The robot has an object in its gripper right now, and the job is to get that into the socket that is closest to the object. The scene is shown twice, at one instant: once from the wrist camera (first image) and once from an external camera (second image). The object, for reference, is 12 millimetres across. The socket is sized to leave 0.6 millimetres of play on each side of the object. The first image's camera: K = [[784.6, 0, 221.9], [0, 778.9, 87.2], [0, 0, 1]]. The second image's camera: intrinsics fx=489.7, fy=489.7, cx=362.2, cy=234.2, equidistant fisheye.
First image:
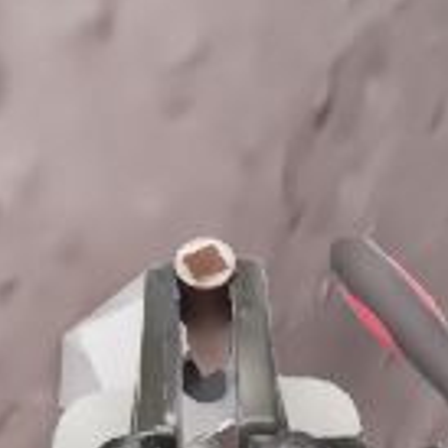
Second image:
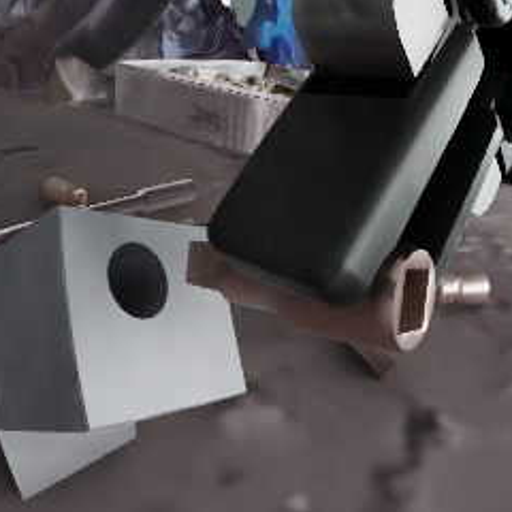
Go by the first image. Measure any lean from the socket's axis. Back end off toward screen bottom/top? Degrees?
Toward screen top, 22°

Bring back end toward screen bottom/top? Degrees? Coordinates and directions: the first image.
Toward screen bottom, 22°

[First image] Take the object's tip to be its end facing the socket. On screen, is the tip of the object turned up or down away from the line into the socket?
down

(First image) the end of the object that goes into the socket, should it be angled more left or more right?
left

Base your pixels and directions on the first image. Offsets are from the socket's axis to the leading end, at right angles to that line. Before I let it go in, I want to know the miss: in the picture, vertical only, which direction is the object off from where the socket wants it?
Up

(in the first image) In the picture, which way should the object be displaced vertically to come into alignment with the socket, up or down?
Down
